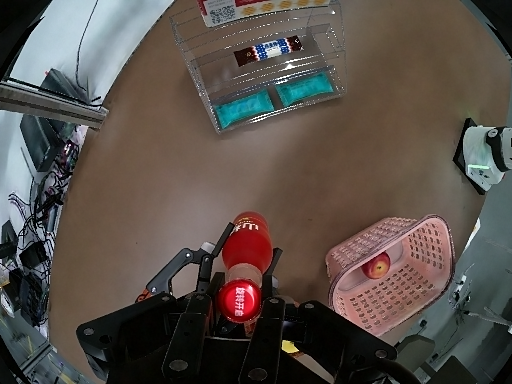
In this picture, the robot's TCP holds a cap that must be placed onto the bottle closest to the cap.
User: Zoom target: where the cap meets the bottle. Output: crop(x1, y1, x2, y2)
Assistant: crop(200, 250, 300, 350)
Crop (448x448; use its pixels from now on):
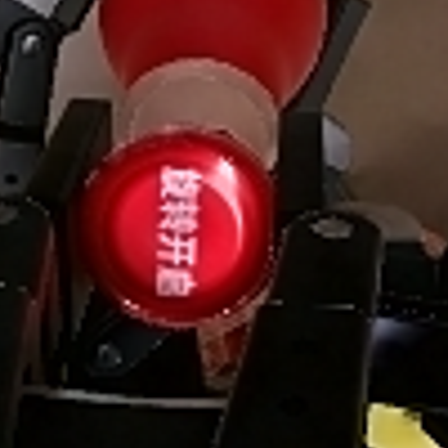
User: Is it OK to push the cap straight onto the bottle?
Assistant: No. Swing the cap's back end 3 deg right and 26 deg farther from the camera, pivoting on its leading end. Then guide it straight on.
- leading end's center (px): [187, 216]
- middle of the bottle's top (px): [192, 186]
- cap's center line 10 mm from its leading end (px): [182, 224]
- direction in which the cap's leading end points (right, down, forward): [0.01, 0.34, 0.94]
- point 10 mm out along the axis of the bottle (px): [187, 220]
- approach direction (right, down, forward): [0.02, -0.10, 0.99]
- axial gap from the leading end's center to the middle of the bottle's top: 0.9 cm
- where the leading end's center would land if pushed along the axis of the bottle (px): [191, 185]
